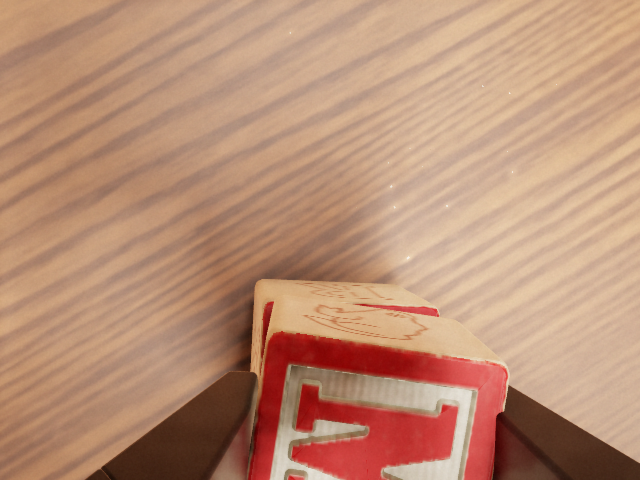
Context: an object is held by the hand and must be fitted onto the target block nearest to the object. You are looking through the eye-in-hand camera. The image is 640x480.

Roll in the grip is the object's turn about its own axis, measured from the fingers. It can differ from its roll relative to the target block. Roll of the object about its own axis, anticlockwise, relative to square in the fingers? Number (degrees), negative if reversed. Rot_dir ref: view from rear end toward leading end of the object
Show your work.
Across its leading end, its midline runs from (261, 384) to (446, 411)
Square in the fingers, that would run from (260, 395) to (447, 400)
So it's rolled about 6° clockwise
=> -6
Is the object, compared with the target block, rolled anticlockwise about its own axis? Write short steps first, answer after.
Across its leading end, its midline runs from (261, 384) to (446, 411)
Matched to the target block, that would run from (260, 393) to (447, 402)
So it's rolled about 5° clockwise
=> no
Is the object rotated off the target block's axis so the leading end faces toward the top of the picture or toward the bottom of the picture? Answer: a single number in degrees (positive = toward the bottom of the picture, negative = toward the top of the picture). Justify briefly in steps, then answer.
Leading end at (354, 398)
20 mm back along its center line: (365, 439)
If it were straight, that would be at (379, 438)
The difference has a component of 1.3 px toward the bottom of the picture
At about 7.33 px/mm, that's 1.3 / 7.33 = 0.2 mm
Its rear end leans asin(0.2 / 20) = 1° that way, so its leading end points toward the top of the picture
=> -1
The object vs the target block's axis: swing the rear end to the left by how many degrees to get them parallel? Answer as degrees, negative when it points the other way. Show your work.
Leading end at (354, 398)
20 mm back along its center line: (365, 439)
If it were straight, that would be at (379, 438)
The difference has a component of 14.6 px to the left
At about 7.35 px/mm, that's 14.6 / 7.35 = 2.0 mm
Its rear end leans asin(2.0 / 20) = 6° that way, so its leading end points to the right
=> -6
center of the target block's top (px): (348, 392)
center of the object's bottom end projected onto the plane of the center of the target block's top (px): (349, 390)
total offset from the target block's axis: 0.3 mm
